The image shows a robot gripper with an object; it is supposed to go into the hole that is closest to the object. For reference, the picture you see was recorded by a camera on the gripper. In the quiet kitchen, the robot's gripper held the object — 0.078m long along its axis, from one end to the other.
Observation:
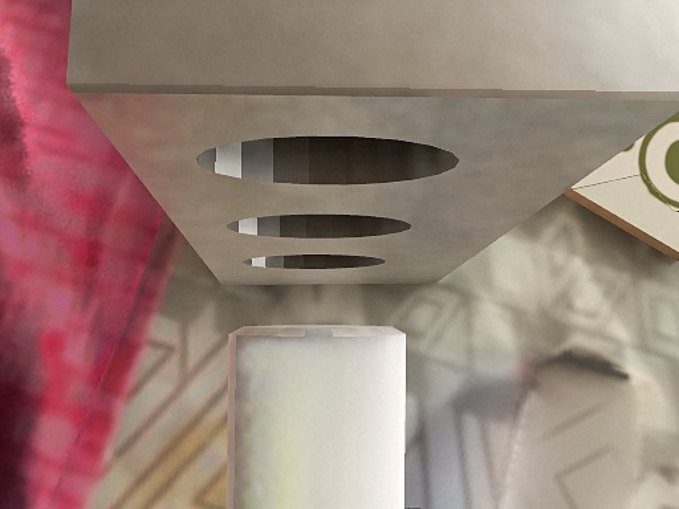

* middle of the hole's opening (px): (319, 227)
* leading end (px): (318, 324)
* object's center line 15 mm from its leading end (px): (317, 430)
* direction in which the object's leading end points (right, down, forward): [0.01, -1.00, 0.02]
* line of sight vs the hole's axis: 76°
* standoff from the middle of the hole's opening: 14 mm
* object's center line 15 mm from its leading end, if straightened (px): (319, 433)
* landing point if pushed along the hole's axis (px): (317, 231)
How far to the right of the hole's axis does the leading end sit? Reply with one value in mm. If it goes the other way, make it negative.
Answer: 0
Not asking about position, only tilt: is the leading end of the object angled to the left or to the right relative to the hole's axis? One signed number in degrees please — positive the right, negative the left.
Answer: 1
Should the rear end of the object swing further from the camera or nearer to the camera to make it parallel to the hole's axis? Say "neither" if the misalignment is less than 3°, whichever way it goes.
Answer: nearer
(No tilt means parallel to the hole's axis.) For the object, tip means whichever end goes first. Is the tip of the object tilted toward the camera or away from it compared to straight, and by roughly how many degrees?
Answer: Toward the camera, 10°
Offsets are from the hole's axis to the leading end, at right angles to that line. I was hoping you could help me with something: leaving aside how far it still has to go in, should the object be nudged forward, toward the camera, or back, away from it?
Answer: forward
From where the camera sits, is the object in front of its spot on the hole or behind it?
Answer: behind
